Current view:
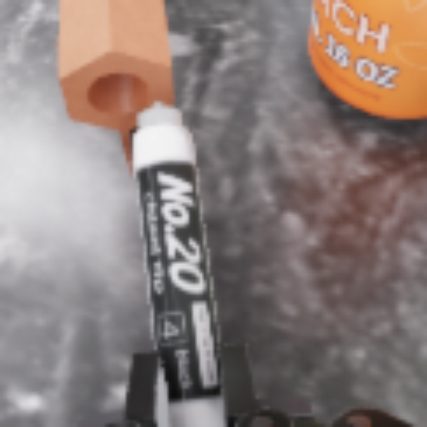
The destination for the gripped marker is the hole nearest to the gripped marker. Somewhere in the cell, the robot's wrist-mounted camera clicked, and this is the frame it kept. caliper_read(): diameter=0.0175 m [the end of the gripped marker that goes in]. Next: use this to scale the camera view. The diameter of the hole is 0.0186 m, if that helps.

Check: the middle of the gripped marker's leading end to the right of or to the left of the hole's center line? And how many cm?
right, 1.14 cm

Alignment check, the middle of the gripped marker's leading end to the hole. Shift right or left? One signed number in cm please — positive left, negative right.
+1.14

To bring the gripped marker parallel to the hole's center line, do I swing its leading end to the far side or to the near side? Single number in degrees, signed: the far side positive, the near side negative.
+18

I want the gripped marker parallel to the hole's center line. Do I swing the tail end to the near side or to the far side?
near side

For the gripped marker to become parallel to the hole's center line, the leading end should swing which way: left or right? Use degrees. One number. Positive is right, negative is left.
+1

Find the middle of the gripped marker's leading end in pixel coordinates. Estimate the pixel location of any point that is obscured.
[157, 102]

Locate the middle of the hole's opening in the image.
[118, 94]

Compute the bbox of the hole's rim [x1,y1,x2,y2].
[87, 72, 149, 114]

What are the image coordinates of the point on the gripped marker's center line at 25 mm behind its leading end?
[167, 183]

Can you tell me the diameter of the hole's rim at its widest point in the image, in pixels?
62 px

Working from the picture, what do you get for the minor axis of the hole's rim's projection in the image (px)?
41 px

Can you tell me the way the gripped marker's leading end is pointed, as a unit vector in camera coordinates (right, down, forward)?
[-0.12, -0.97, 0.22]

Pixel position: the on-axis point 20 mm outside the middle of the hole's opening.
[121, 147]

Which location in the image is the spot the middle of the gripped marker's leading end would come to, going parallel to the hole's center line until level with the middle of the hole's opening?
[156, 88]
